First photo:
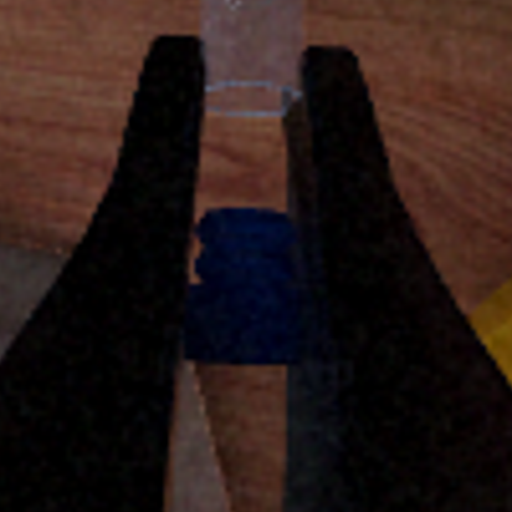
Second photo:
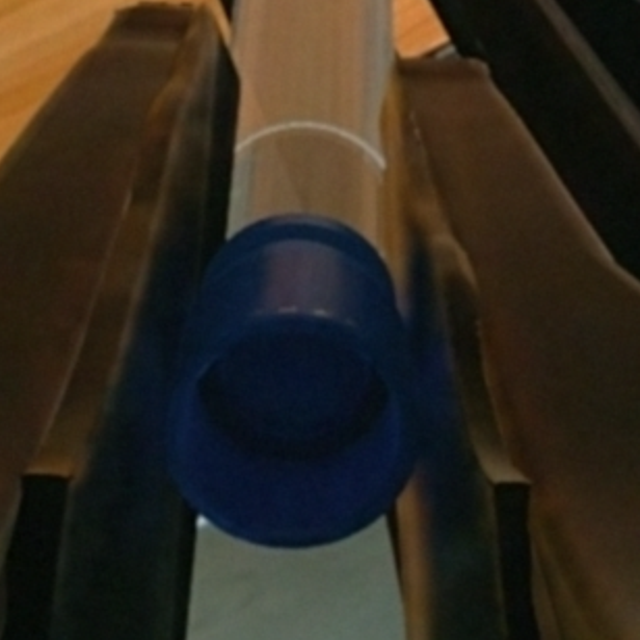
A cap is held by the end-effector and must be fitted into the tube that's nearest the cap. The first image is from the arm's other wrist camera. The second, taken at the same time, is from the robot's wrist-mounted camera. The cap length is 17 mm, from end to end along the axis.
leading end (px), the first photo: (245, 213)
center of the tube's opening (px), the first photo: (249, 100)
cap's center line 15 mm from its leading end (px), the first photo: (241, 347)
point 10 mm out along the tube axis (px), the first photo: (247, 186)
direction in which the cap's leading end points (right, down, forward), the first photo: [0.02, -0.96, 0.29]
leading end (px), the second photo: (298, 293)
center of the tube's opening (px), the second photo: (303, 210)
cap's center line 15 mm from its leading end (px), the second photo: (291, 418)
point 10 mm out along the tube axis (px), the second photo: (298, 294)
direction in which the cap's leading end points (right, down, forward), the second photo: [0.00, -0.25, 0.97]
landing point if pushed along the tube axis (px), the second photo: (304, 186)
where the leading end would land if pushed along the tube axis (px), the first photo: (248, 105)

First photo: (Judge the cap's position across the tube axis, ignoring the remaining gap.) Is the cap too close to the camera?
No.

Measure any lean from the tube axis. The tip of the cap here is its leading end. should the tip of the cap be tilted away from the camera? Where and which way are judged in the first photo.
yes
